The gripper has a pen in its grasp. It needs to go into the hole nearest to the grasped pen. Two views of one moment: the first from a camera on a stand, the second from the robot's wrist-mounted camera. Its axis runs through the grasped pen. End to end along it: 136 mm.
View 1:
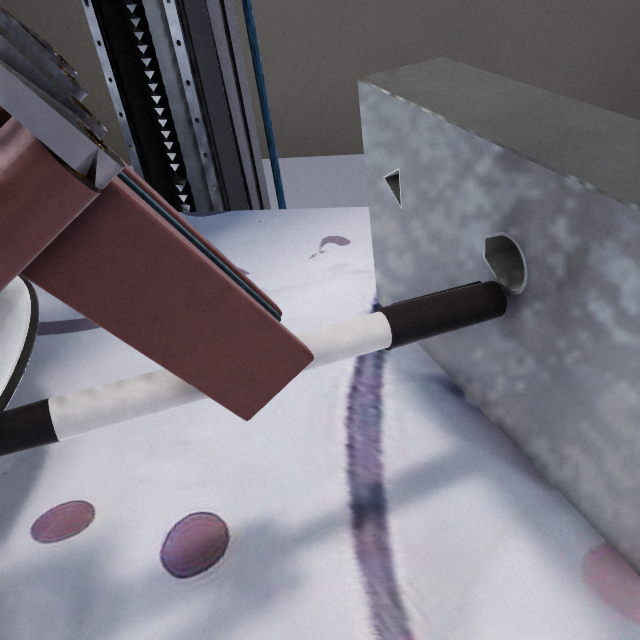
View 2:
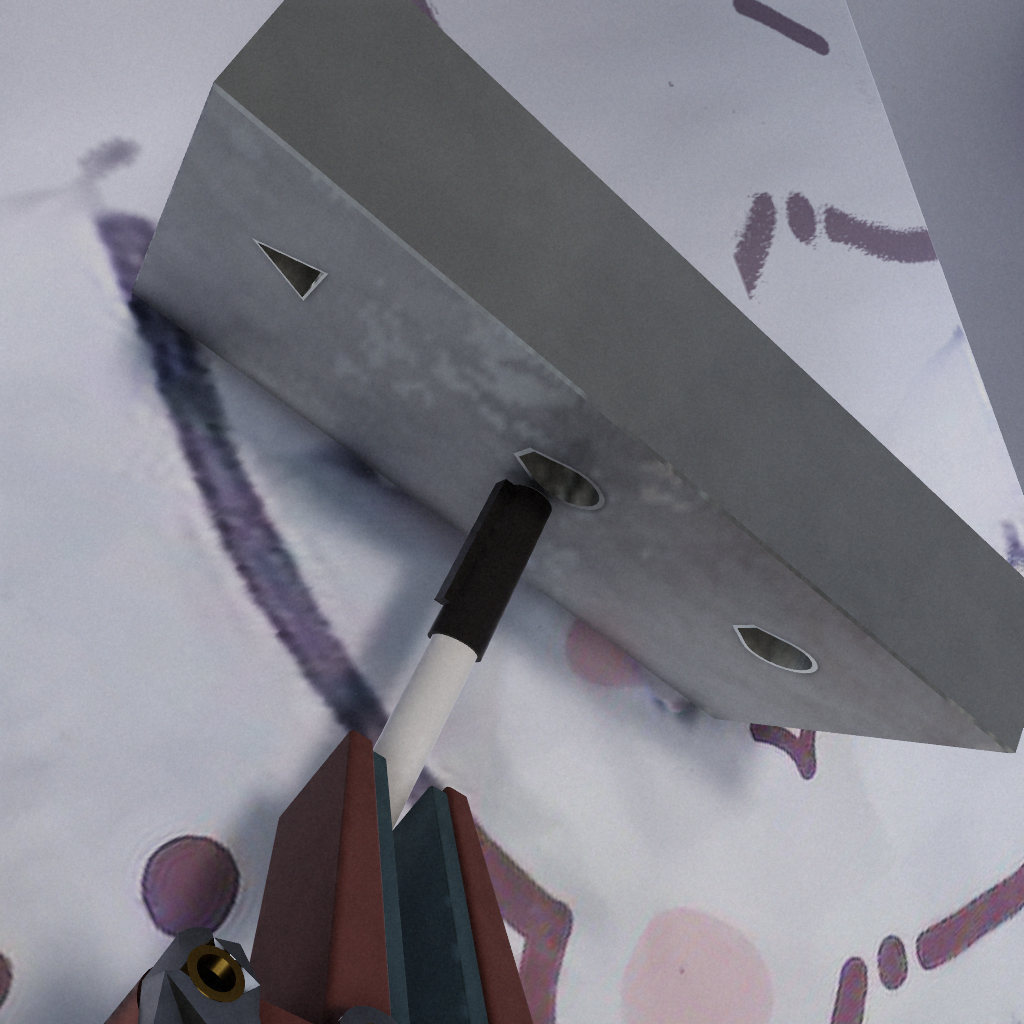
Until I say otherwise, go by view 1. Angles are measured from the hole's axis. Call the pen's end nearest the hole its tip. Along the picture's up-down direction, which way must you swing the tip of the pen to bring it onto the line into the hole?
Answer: Upward
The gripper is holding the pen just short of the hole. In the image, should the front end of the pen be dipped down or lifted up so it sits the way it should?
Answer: up
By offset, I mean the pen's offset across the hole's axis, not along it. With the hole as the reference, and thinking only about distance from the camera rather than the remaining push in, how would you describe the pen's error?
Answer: Further from the camera than the target
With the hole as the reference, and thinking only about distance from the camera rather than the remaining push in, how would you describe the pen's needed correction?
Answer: Closer to the camera
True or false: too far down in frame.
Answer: True
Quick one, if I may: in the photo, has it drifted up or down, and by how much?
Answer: Down, 7.9 mm
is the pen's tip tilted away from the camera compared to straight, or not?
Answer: yes
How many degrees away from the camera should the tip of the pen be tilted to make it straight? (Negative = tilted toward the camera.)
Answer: -3.9°
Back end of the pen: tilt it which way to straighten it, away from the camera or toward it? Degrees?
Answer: Away from the camera, 3.9°
